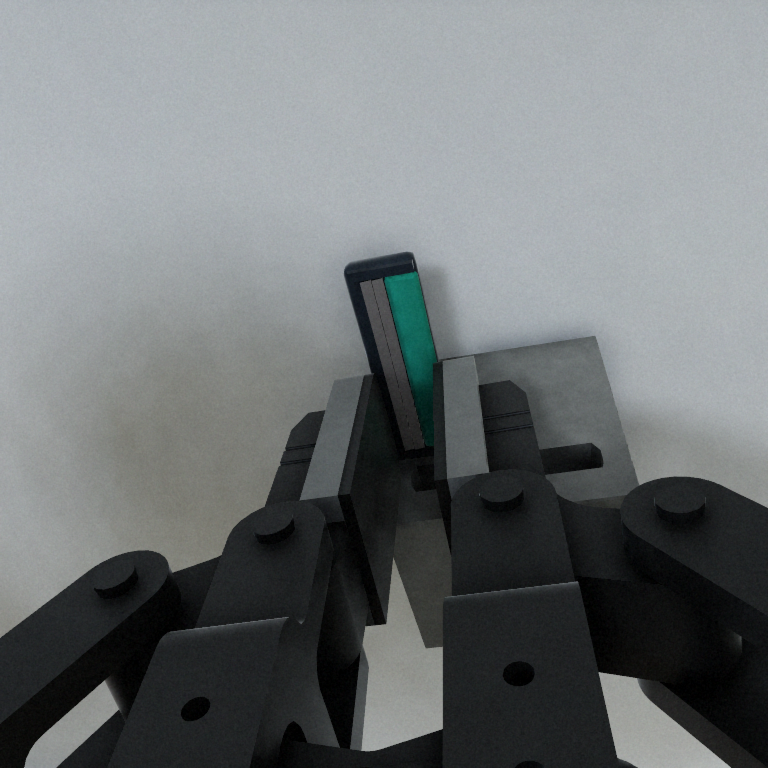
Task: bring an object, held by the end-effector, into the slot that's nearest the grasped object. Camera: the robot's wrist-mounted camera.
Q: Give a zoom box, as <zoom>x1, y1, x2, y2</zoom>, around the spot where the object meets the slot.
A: <zoom>280, 230, 590, 540</zoom>
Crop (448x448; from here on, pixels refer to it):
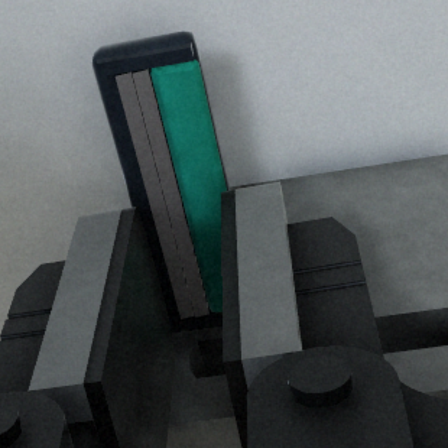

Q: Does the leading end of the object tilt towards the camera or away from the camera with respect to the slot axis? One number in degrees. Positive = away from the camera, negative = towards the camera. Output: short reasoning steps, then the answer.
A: If it were straight, the object would be seen about 39° from end-on
It's seen about 49° from end-on
Its tail end leans 49 - 39 = 10° away from the camera, so its leading end points towards the camera
Answer: -10

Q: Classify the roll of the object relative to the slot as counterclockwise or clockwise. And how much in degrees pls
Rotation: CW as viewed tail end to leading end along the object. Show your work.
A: Across its leading end, its midline runs from (166, 322) to (255, 311)
Matched to the slot, that would run from (166, 323) to (255, 310)
So it's rolled about 2° clockwise
Answer: 2° clockwise

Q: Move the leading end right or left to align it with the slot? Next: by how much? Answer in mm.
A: 2.0 mm right

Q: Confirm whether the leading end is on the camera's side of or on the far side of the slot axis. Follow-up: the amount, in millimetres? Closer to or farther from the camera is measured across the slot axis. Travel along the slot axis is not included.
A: 3.3 mm to the far side

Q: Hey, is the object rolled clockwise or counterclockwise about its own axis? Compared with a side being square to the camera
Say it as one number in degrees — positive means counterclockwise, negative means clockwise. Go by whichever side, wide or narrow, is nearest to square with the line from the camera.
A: -10
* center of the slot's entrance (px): (236, 354)
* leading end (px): (210, 317)
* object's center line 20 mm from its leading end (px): (178, 187)
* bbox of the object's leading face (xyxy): [166, 300, 255, 335]
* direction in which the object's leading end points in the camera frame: [0.22, 0.79, 0.58]
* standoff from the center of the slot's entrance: 4.2 mm
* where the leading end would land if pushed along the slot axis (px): (216, 337)
